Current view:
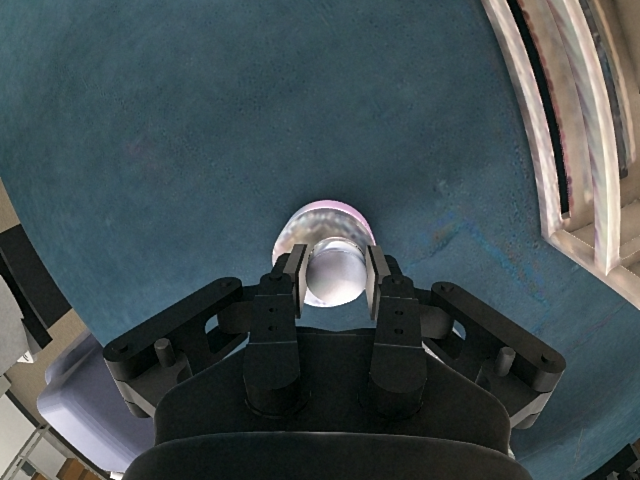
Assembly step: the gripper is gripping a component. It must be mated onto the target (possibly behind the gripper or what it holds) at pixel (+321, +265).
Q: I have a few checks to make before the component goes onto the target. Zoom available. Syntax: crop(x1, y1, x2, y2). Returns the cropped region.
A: crop(250, 140, 460, 350)
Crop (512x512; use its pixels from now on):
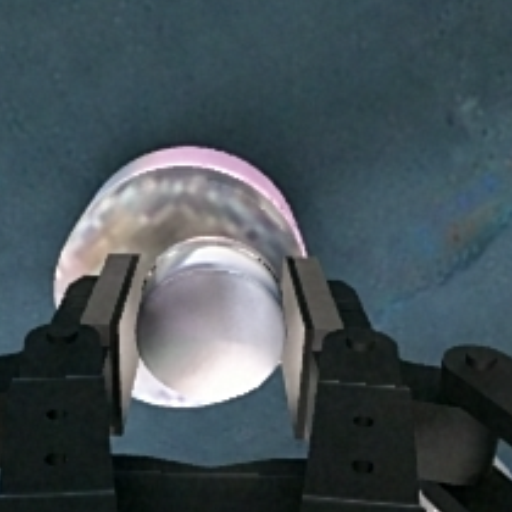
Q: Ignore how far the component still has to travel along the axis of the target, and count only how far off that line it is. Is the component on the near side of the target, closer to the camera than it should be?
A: Yes
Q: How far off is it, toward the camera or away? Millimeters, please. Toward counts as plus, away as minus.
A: +6.7 mm
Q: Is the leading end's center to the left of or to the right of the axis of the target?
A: right
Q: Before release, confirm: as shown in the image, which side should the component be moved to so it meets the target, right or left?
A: Left
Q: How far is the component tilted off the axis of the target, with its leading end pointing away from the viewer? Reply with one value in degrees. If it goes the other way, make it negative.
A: +0.4
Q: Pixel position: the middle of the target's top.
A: (175, 306)
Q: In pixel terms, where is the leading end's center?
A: (211, 297)
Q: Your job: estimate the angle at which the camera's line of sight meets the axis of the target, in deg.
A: 25.9
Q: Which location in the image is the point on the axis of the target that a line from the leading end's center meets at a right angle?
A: (173, 322)
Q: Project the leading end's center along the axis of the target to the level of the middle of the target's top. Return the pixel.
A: (212, 283)
